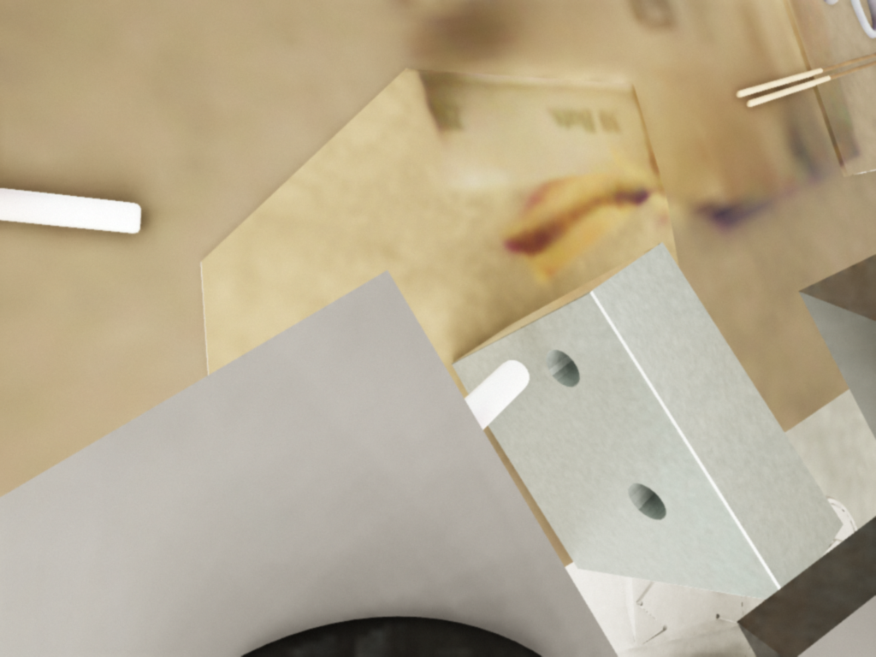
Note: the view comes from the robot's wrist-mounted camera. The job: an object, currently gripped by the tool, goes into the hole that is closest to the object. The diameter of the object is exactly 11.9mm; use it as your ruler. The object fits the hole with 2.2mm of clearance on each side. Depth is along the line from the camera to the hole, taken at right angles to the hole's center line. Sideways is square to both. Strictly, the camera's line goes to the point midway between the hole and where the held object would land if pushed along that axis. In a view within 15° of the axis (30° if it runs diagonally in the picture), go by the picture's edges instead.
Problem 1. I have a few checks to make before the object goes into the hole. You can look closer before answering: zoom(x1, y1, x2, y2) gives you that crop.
zoom(430, 270, 600, 440)
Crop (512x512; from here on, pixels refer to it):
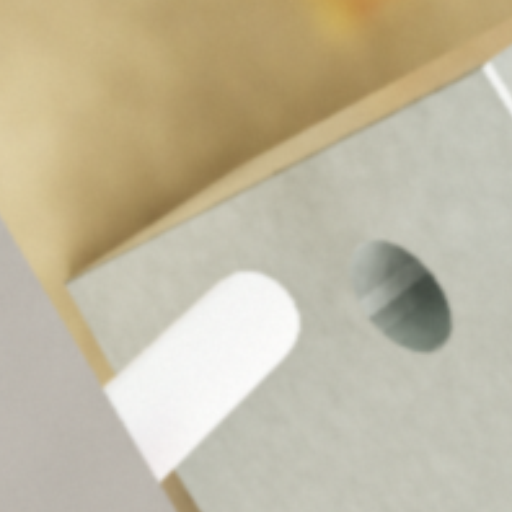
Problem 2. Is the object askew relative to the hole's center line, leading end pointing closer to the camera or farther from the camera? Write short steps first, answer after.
If it were straight, the object would be seen about 57° from end-on
It's seen about 43° from end-on
Its rear end leans 57 - 43 = 14° closer to the camera, so its leading end points farther from the camera
Final answer: farther
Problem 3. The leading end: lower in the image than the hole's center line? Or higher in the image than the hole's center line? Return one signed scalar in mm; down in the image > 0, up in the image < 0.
-8.9
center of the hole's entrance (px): (399, 296)
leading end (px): (262, 308)
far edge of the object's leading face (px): (237, 329)
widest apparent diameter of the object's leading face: 93 px
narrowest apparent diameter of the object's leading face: 66 px
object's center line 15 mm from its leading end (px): (199, 369)
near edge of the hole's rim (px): (432, 273)
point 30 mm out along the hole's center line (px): (236, 421)
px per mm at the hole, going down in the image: 8.0
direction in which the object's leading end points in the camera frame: [0.59, -0.42, 0.69]
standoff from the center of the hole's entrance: 16.8 mm
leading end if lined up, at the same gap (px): (310, 364)
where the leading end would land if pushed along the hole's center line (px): (352, 243)
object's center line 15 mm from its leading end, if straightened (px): (177, 370)
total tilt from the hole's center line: 15 degrees
